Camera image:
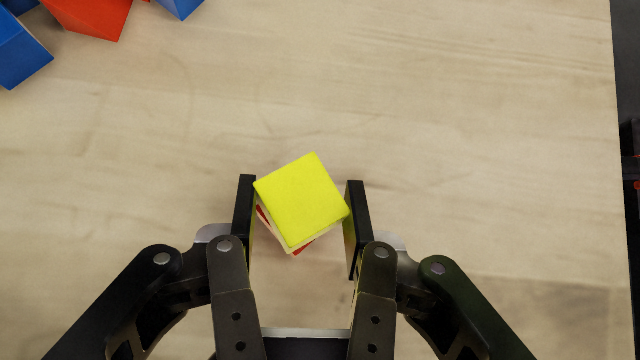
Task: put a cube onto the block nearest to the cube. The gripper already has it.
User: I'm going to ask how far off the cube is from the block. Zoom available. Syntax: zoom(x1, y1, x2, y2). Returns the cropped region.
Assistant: zoom(230, 120, 380, 270)
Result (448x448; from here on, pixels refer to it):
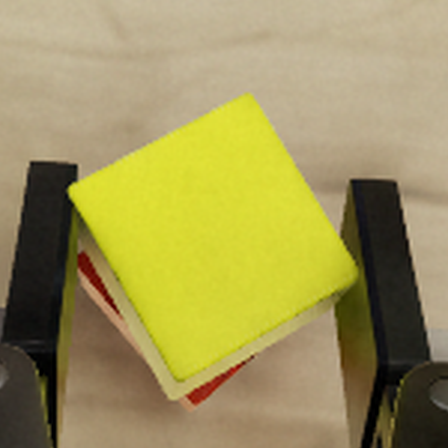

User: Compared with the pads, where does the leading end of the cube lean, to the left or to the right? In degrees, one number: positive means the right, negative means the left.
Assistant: 0.2

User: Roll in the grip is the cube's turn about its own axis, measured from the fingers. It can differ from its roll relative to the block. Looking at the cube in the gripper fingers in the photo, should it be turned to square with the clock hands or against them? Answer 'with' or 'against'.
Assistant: with

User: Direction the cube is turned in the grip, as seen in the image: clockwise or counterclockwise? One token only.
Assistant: counterclockwise

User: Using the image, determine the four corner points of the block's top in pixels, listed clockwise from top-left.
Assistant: [70, 258], [215, 141], [338, 284], [195, 408]

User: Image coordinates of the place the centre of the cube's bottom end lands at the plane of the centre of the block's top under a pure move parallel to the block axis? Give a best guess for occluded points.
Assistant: [203, 272]

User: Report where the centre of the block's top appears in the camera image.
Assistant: [205, 271]

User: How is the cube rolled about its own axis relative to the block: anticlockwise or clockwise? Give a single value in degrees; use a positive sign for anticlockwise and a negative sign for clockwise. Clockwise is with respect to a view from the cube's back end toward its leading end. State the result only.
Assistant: -10.4

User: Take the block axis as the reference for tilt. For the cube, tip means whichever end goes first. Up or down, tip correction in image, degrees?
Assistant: Up 2.4°

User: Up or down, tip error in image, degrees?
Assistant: Down 2.4°

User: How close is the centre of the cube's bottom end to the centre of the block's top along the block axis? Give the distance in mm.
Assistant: Can't tell exactly from nearly end-on: about 0 to 18 mm. A side view would settle it.

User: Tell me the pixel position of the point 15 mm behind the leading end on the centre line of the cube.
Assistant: [209, 252]

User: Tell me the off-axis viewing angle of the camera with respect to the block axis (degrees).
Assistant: 8.7

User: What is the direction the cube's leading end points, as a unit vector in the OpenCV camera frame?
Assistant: [-0.10, 0.26, 0.96]

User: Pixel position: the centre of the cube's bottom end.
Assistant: [203, 271]

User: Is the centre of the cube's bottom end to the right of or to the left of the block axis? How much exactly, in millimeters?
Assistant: 0.4 mm left

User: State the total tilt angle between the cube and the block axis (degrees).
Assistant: 2.4
